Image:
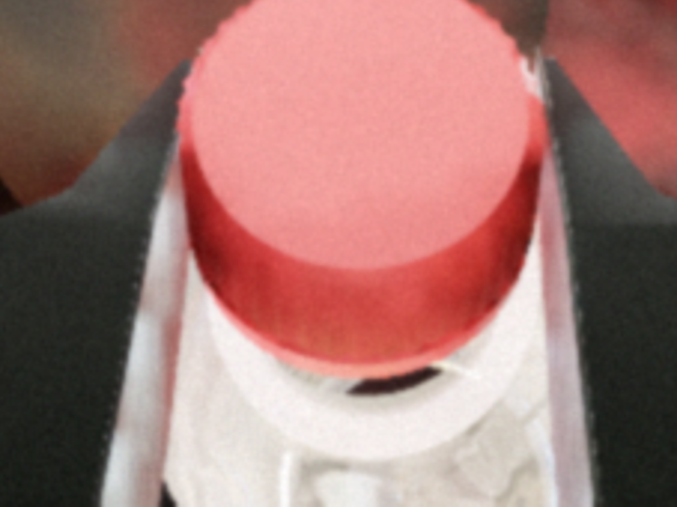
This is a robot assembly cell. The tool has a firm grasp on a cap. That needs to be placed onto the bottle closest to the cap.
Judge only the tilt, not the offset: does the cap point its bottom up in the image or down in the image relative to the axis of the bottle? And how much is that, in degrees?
Down, 12°

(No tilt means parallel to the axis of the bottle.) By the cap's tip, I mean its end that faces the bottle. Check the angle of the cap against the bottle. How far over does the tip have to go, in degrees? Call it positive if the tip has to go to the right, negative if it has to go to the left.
+3°

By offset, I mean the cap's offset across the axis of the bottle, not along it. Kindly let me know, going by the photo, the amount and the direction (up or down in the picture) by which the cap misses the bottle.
Up, 2 mm

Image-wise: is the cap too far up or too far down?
Too far up

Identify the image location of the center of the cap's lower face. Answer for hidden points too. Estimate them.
[360, 209]

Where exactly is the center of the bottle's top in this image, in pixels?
[372, 278]

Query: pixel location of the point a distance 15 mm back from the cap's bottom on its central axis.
[360, 125]

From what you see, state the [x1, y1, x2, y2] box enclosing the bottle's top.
[206, 117, 539, 455]

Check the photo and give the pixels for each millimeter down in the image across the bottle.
10.4

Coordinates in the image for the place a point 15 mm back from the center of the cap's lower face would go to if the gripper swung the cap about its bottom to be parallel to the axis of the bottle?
[350, 160]

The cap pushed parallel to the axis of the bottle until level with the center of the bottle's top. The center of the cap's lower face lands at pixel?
[370, 255]
